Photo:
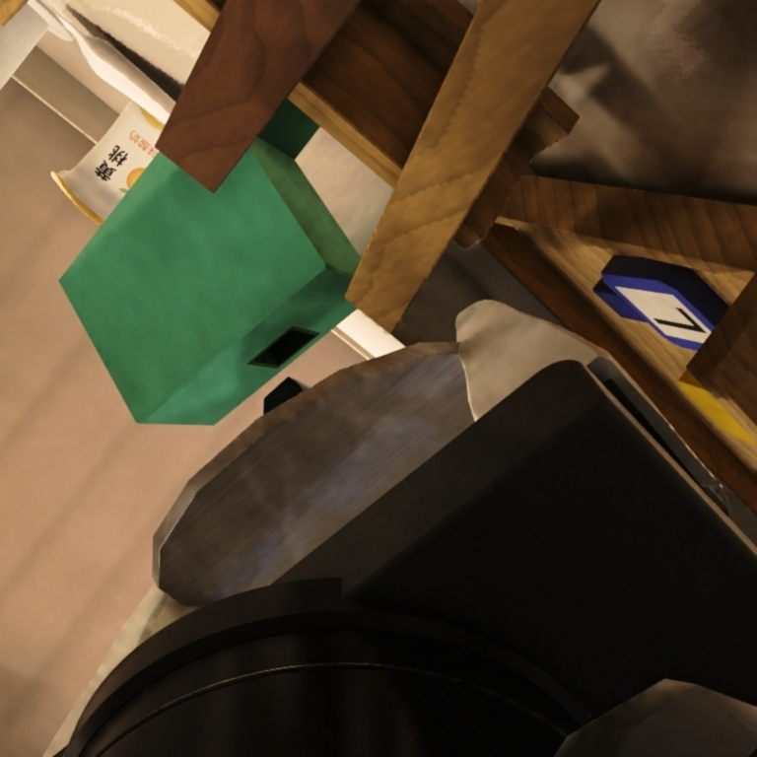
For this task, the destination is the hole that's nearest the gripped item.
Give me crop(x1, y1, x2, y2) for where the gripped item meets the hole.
crop(150, 240, 400, 490)
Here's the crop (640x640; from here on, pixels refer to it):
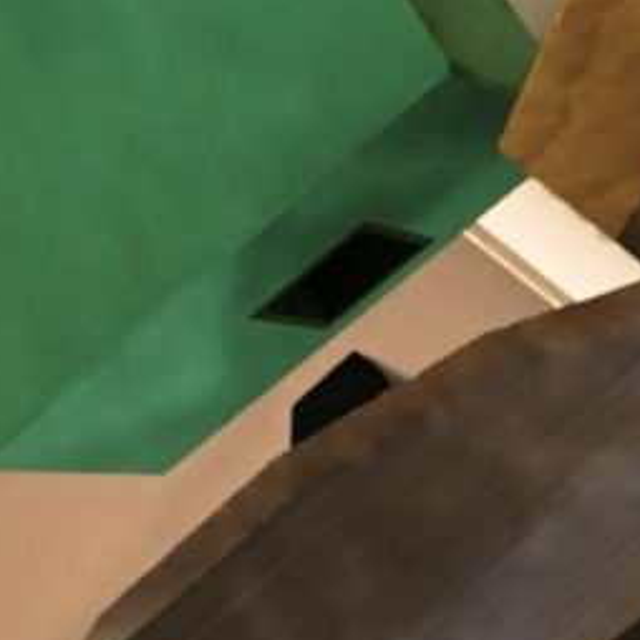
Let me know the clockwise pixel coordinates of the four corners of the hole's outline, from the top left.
(262, 312), (361, 229), (423, 245), (328, 322)
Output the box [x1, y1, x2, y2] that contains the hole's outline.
[262, 229, 423, 322]
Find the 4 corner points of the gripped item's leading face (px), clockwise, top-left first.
(279, 408), (353, 342), (406, 364), (335, 428)
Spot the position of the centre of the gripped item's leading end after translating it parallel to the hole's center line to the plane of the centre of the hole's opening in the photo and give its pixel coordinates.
(303, 320)
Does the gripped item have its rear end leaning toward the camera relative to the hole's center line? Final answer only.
Yes
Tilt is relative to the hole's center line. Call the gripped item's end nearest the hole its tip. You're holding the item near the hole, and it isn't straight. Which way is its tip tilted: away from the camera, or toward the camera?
away
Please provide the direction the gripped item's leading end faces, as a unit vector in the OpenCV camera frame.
[-0.51, -0.73, 0.45]
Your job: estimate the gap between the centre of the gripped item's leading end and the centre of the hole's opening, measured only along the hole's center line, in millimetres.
6.6
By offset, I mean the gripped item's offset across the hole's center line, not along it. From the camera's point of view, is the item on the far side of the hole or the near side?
The far side
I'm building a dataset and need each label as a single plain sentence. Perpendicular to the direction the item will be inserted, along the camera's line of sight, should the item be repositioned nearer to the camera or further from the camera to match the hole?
It should be repositioned nearer to the camera.
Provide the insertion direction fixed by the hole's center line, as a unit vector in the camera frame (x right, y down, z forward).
[-0.52, -0.81, 0.28]
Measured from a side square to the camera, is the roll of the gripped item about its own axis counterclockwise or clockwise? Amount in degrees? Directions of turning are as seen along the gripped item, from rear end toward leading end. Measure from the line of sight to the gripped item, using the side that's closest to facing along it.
20.1° counterclockwise
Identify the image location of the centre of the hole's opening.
(344, 277)
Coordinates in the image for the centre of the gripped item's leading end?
(344, 386)
